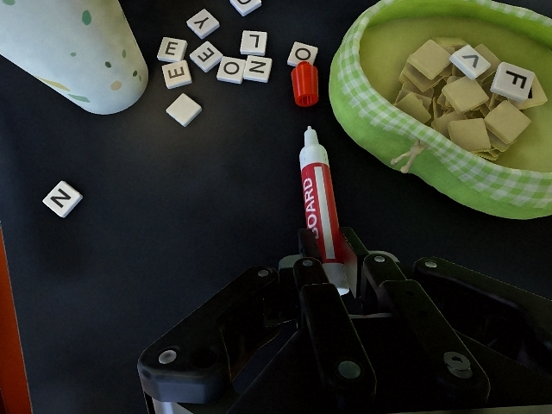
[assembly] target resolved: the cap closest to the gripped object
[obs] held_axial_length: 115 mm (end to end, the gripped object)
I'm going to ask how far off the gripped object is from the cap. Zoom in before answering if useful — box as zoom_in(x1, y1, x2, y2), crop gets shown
zoom_in(250, 80, 350, 180)
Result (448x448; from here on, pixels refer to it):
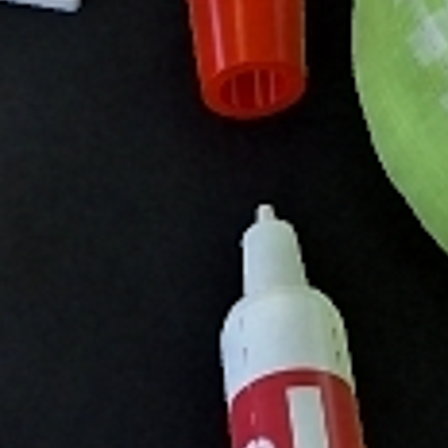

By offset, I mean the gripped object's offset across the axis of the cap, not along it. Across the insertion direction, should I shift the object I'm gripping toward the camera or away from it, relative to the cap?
I should shift it toward the camera.

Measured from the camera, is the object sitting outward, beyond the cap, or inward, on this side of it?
Outward

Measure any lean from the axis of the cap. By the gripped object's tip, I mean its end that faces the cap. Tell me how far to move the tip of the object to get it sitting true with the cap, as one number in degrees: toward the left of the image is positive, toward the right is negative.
-1.8°

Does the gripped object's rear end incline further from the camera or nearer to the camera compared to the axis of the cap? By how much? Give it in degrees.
16.0° nearer

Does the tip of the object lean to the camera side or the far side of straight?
It leans to the far side, by 16.0°.
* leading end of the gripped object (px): (264, 207)
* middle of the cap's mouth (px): (254, 90)
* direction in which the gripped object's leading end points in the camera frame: [-0.05, -0.87, 0.49]
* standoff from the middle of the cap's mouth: 18.2 mm
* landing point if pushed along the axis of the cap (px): (254, 102)
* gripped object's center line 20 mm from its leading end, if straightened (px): (276, 328)
